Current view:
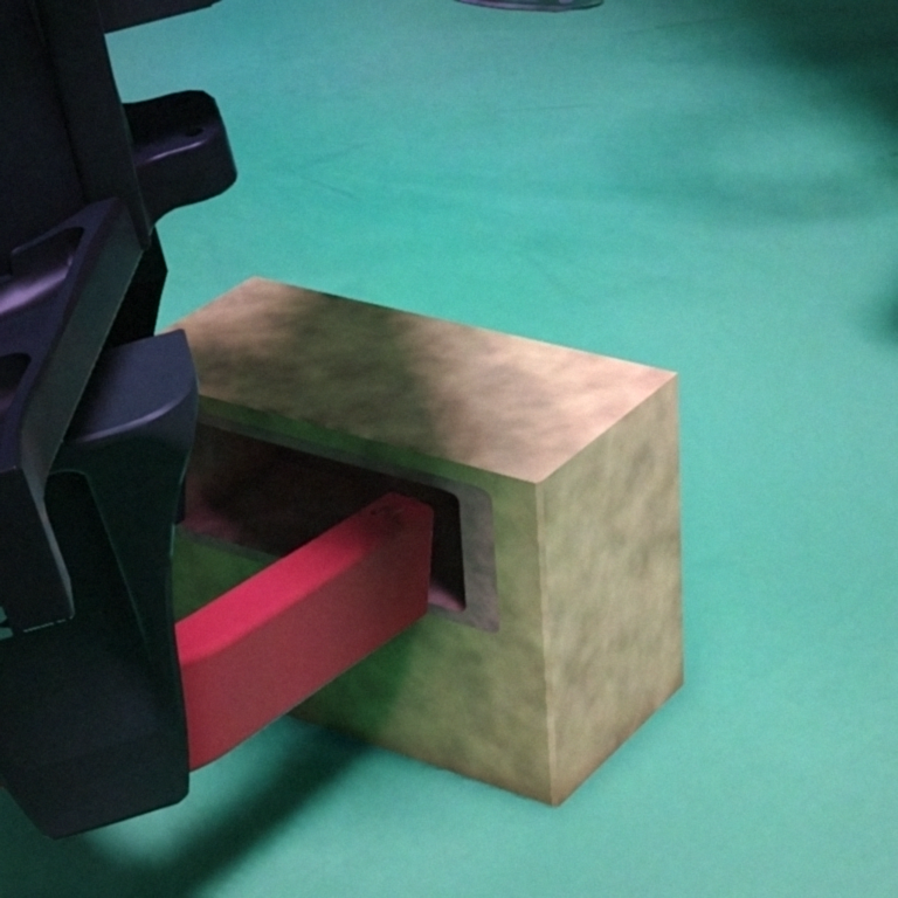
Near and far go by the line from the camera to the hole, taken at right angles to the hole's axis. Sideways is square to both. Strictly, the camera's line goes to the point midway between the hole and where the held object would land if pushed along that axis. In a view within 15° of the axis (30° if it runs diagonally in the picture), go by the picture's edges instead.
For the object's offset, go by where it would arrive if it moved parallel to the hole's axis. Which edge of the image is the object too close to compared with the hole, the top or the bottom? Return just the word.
top
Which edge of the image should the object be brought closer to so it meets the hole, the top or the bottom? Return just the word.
bottom
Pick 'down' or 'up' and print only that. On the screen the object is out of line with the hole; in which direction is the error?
up
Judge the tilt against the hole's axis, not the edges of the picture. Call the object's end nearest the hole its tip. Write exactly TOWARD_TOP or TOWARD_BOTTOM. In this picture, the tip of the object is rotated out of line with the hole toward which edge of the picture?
TOWARD_BOTTOM
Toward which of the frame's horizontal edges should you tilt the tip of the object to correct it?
Toward the top edge
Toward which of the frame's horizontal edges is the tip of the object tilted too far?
Toward the bottom edge
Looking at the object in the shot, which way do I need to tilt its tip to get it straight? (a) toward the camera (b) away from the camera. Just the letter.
a
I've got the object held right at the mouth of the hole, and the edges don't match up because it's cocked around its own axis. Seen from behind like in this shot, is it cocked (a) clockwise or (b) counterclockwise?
a
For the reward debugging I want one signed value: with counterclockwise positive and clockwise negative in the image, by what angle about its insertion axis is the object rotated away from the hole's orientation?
-5°
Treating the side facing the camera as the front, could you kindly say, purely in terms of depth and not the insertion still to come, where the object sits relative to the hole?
Behind it
